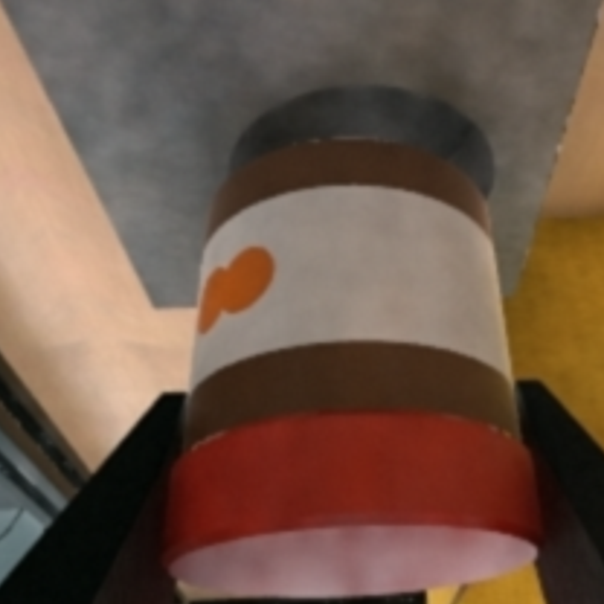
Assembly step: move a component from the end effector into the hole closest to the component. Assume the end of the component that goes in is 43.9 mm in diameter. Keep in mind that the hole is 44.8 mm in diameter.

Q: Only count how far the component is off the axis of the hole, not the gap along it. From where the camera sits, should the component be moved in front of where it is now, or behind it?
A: behind
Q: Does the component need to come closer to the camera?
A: No.
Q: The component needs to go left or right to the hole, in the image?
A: Right
